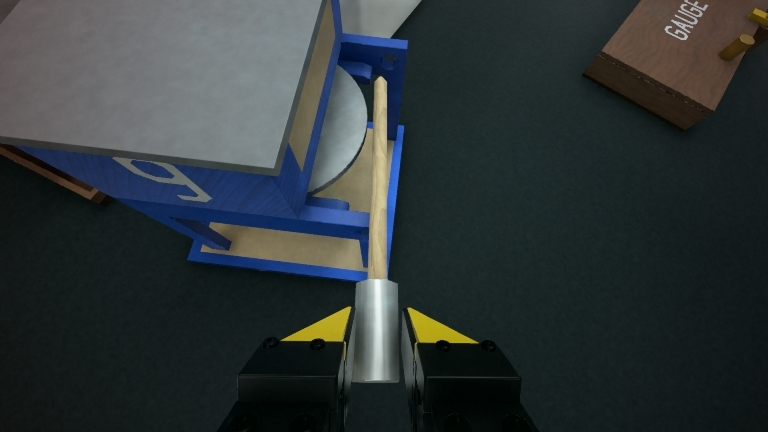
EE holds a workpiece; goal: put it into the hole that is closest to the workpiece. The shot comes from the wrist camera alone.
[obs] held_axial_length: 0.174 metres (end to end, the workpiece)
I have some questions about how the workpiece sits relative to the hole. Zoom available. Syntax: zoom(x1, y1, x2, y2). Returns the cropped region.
zoom(340, 30, 440, 130)
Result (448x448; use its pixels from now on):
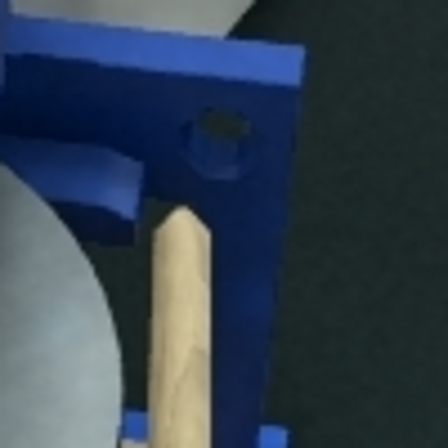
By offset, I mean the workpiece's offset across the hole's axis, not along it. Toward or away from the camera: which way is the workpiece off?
Away from the camera
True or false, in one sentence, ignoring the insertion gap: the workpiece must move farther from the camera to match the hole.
False, it must not move farther from the camera.
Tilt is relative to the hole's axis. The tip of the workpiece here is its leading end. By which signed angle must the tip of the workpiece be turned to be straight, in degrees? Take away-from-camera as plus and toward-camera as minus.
-11°
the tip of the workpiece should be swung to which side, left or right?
right
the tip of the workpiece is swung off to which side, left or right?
left
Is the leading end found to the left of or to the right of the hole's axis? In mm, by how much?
left, 4 mm
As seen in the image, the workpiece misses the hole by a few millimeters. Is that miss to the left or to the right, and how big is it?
To the left, 4 mm
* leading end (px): (183,217)
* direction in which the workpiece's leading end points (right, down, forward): [0.01, -0.86, 0.51]
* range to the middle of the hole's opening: 22.3 cm
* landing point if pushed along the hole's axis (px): (192,155)
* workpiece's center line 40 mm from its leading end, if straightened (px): (148,443)
